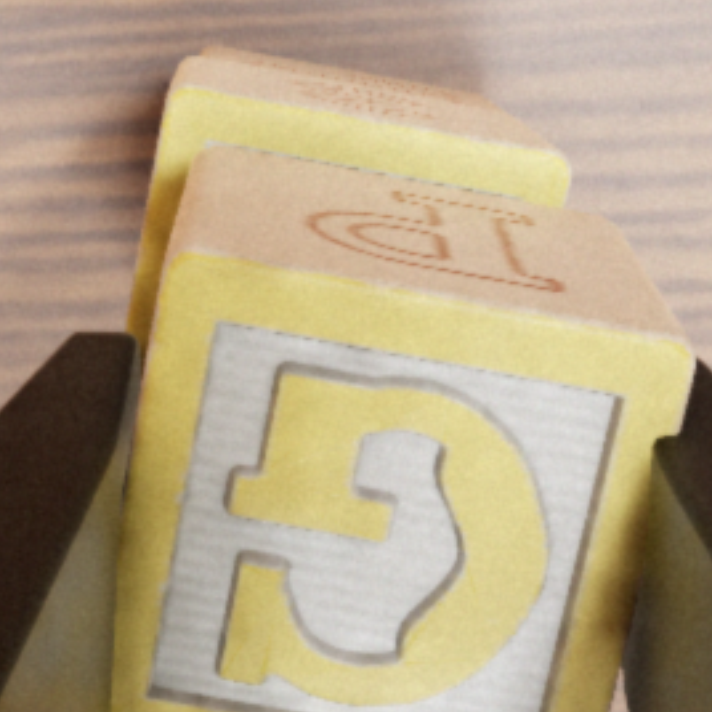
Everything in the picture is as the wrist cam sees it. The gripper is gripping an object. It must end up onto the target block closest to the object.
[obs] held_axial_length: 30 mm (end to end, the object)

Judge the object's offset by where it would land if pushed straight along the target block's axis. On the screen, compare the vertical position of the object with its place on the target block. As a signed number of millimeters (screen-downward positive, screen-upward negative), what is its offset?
+4 mm

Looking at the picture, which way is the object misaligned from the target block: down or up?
Down

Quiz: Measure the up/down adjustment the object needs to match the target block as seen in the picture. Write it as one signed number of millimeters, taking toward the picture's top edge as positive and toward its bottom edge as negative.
+4 mm

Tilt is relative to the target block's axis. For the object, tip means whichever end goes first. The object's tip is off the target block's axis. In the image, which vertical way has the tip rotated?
Up

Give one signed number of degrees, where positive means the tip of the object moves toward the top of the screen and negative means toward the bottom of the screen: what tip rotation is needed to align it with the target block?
-5

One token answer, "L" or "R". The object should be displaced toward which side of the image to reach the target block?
L

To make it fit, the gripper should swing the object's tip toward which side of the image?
Left

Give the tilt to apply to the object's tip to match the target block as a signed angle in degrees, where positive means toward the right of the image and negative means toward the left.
-2°

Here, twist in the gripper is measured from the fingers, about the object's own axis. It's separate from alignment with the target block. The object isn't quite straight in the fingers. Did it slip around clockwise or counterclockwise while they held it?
It slipped around clockwise, 9 degrees.
